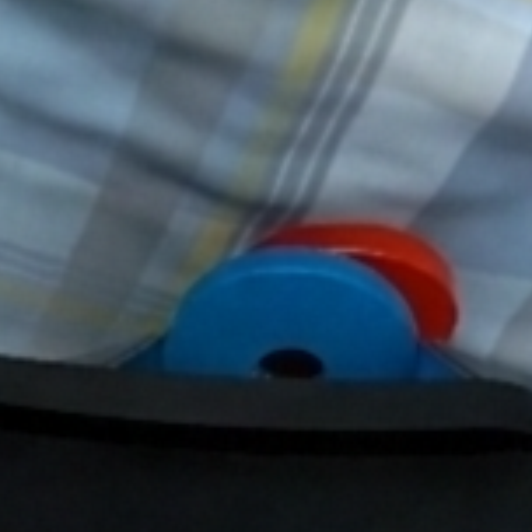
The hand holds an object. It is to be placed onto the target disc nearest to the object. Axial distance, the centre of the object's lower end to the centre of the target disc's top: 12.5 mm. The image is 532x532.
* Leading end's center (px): (291, 353)
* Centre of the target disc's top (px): (341, 324)
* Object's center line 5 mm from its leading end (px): (290, 369)
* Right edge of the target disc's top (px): (459, 324)
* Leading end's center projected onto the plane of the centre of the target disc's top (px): (294, 299)
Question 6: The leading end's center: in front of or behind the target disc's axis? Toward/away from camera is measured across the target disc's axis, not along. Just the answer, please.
In front
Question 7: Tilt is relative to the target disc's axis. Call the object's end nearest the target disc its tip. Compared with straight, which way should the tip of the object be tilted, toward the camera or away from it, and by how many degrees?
Toward the camera, 22°
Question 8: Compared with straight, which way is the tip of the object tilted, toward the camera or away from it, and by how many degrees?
Away from the camera, 22°
